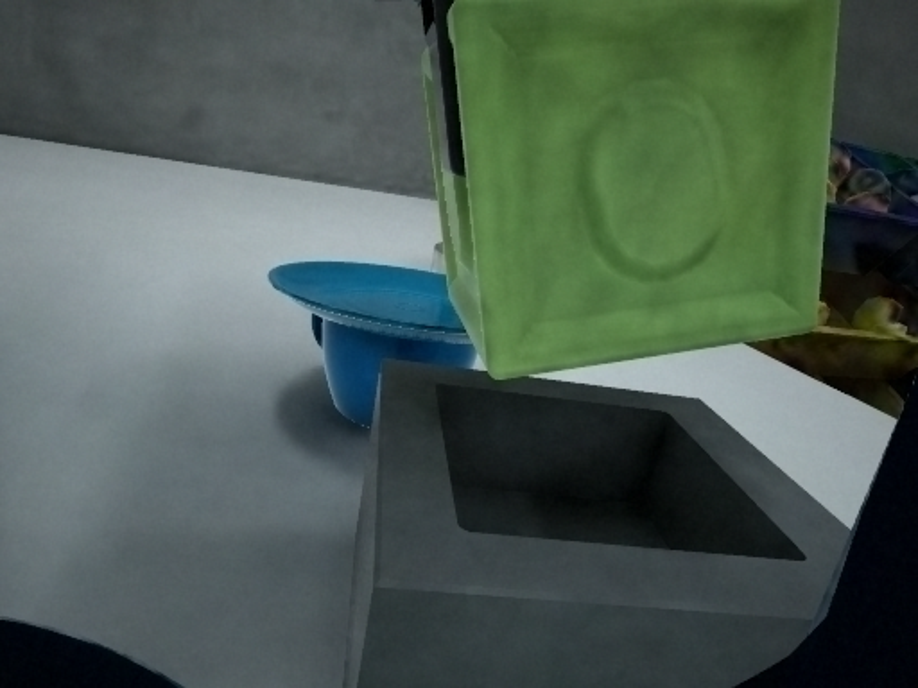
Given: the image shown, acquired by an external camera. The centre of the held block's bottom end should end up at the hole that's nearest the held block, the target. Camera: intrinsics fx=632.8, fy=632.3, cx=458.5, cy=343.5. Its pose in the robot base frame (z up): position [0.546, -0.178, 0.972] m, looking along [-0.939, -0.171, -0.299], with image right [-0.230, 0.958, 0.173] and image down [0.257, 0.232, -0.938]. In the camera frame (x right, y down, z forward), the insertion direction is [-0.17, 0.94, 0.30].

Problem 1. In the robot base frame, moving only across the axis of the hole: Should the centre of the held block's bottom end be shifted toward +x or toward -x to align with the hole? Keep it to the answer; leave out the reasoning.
+x
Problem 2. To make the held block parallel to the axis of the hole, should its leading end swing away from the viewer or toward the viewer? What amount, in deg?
5 degrees toward
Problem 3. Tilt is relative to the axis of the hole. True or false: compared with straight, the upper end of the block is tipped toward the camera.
True
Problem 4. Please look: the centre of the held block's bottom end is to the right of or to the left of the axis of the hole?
left
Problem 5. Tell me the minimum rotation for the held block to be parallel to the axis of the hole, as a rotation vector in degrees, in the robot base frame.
[-15, -4, 0]
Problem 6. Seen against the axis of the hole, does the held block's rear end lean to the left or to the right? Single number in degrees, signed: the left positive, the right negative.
15
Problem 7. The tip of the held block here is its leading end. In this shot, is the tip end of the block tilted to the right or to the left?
It's tilted to the right.
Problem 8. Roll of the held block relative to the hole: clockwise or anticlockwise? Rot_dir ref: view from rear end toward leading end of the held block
anticlockwise
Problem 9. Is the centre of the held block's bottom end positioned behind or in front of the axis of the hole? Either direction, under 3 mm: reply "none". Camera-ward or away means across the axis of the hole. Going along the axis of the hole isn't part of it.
behind
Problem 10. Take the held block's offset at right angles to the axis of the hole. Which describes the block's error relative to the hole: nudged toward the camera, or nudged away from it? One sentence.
It's nudged away from the camera.
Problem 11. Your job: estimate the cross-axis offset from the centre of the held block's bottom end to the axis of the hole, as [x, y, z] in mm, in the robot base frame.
[11.6, 3.9, 0.0]
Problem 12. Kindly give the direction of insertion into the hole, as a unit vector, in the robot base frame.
[0.00, 0.00, -1.00]
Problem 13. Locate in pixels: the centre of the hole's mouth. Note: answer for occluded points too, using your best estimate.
(589, 456)
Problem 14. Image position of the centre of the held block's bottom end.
(601, 315)
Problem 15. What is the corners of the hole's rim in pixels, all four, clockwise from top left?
(433, 382), (666, 411), (815, 562), (458, 531)
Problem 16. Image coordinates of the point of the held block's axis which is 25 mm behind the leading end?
(596, 185)
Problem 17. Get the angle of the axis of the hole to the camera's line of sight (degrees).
65
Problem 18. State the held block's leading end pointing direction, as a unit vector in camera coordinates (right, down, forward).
[0.10, 0.95, 0.31]
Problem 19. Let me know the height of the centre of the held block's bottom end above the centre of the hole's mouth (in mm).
24.5
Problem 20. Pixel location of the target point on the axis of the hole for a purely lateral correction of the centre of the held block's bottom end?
(621, 334)
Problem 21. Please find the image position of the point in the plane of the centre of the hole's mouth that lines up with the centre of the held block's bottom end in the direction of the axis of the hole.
(573, 427)
